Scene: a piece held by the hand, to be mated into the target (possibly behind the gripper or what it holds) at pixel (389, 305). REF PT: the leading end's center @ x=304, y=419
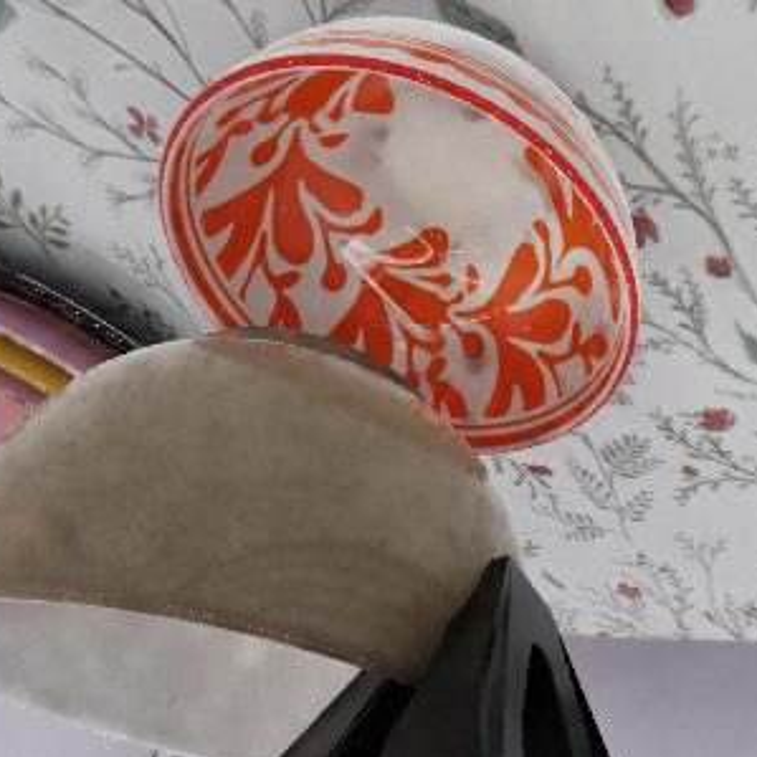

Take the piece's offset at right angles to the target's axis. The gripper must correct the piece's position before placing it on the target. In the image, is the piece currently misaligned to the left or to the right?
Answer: To the left
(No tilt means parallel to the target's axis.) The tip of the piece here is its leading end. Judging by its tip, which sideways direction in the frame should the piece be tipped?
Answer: Right
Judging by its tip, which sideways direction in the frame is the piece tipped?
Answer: Left
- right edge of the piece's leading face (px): x=433, y=462
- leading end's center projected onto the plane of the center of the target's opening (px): x=362, y=298
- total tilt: 9°
